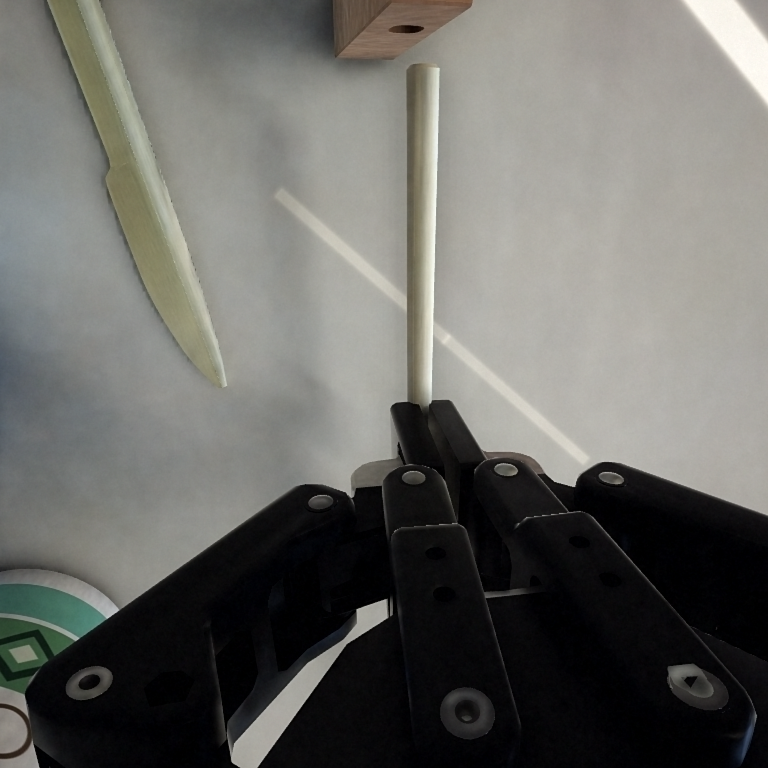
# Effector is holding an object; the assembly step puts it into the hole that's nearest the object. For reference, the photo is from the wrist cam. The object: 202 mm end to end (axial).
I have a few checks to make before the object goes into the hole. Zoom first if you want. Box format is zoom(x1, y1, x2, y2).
zoom(370, 10, 560, 200)
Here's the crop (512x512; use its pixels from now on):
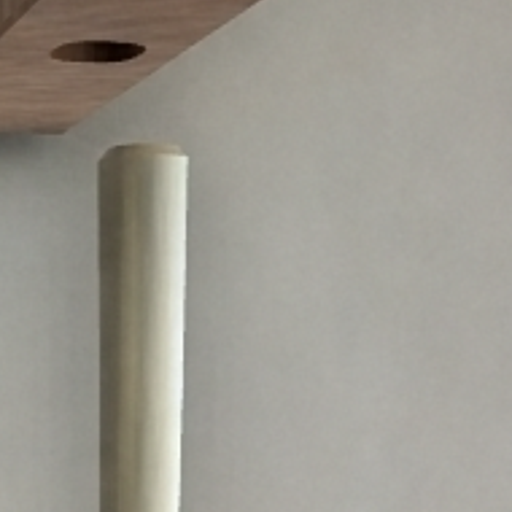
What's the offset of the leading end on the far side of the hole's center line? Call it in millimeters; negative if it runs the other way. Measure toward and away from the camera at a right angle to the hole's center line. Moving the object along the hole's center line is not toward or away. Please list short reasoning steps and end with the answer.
Leading end at (142, 147), hole at (97, 52)
Gap along the axis ≈ 7.5 mm
Pushed straight in, it lands at (142, 39)
Its miss has a component of 11.2 px closer to the camera
Scale that way ≈ 2.98 px/mm
Offset = 11.2 / 2.98 = 3.8 mm
=> -3.8
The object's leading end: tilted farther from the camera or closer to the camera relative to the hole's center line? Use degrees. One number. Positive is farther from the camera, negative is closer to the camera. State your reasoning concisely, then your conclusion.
If it were straight, the object would be seen about 81° from end-on
It's seen about 85° from end-on
Its tail end leans 85 - 81 = 4° farther from the camera, so its leading end points closer to the camera
=> -4
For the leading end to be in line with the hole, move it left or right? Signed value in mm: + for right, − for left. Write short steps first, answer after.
Leading end at (142, 147), hole at (97, 52)
Gap along the axis ≈ 7.5 mm
Pushed straight in, it lands at (142, 39)
Its miss has a component of 45.4 px right
Scale that way ≈ 12.83 px/mm
Offset = 45.4 / 12.83 = 3.5 mm
=> -3.5
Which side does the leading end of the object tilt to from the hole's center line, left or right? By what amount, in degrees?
0°
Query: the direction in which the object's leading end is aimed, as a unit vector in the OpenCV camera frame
[-0.02, -0.94, -0.35]
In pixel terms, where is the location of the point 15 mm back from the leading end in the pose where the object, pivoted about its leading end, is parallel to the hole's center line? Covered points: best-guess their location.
(141, 351)
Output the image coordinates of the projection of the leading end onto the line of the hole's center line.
(97, 156)
